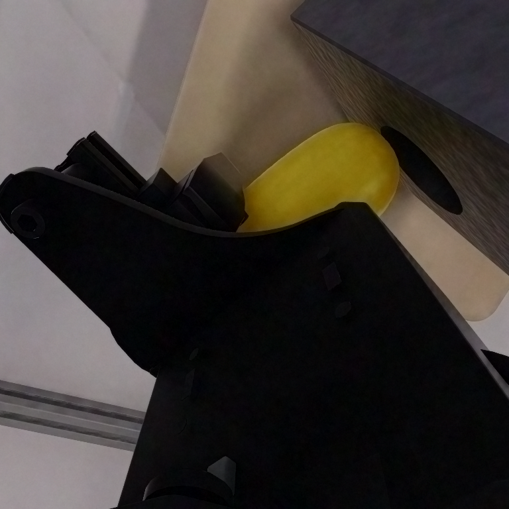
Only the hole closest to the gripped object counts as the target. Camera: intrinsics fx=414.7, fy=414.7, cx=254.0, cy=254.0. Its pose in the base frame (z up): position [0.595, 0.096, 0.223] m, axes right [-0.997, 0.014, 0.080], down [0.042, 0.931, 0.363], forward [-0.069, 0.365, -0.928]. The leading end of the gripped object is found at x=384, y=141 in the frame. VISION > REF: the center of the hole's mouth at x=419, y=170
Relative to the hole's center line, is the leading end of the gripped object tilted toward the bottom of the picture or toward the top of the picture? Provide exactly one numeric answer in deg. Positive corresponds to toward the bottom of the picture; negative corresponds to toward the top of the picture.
-1

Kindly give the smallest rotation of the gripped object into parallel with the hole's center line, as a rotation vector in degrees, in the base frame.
[-3, 3, 0]

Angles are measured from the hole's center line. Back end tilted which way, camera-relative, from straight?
Toward the camera.

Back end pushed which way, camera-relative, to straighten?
Away from the camera.

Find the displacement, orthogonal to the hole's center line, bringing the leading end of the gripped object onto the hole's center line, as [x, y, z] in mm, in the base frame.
[-6.5, 7.5, 8.0]

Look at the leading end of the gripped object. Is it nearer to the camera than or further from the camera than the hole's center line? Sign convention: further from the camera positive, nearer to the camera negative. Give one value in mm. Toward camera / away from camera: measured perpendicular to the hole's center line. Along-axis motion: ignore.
3.7
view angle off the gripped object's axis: 75 deg
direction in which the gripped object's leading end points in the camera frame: [0.74, -0.66, -0.12]
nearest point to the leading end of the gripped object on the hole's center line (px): x=416, y=173
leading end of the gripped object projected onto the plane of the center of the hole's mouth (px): x=387, y=139
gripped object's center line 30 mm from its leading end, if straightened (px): x=300, y=213
